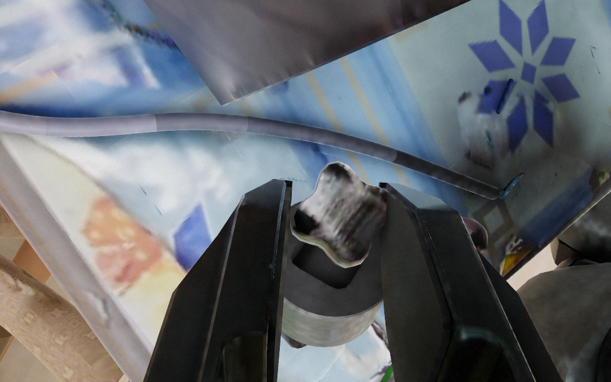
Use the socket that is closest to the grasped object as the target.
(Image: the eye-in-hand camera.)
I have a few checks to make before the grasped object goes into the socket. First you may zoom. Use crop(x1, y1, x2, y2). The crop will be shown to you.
crop(190, 70, 470, 350)
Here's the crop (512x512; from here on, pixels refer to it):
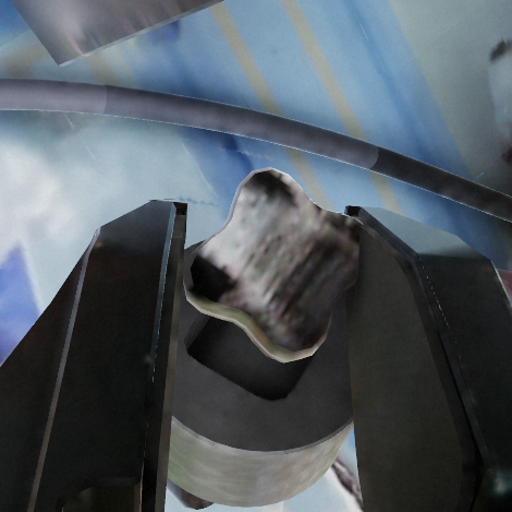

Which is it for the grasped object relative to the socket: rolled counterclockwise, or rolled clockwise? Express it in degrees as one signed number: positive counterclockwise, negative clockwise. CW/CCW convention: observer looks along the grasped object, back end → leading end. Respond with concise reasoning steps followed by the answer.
Across its leading end, its midline runs from (213, 234) to (331, 314)
Matched to the socket, that would run from (212, 235) to (332, 313)
So it's rolled about 1° clockwise
=> -1

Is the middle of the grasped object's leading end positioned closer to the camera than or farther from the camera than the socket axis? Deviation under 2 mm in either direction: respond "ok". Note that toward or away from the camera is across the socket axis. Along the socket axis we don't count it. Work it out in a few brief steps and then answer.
Leading end at (272, 273), socket at (257, 333)
Gap along the axis ≈ 28.1 mm
Pushed straight in, it lands at (246, 372)
Its miss has a component of 41.0 px closer to the camera
Scale that way ≈ 5.61 px/mm
Offset = 41.0 / 5.61 = 7.3 mm
=> Closer

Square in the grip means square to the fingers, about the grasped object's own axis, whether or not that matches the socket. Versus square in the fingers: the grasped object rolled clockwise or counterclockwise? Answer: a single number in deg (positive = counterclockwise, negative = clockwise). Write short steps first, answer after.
Across its leading end, its midline runs from (213, 234) to (331, 314)
Square in the fingers, that would run from (201, 270) to (342, 277)
So it's rolled about 31° clockwise
=> -31

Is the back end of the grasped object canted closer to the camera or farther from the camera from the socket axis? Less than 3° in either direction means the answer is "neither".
Closer

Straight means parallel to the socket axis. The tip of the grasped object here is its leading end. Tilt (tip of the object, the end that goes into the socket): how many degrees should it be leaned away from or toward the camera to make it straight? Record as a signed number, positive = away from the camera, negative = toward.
-25°

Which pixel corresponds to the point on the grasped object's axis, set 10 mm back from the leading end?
(280, 261)

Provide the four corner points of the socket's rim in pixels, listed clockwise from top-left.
(236, 263), (336, 318), (279, 410), (174, 347)

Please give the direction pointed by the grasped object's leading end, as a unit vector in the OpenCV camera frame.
[-0.03, 0.20, 0.98]

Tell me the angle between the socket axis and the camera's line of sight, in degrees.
30

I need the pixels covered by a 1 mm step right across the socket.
6.2

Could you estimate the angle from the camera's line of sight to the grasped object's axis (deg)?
10

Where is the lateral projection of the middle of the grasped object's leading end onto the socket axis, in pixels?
(284, 230)

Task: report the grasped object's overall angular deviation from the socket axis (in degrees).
25
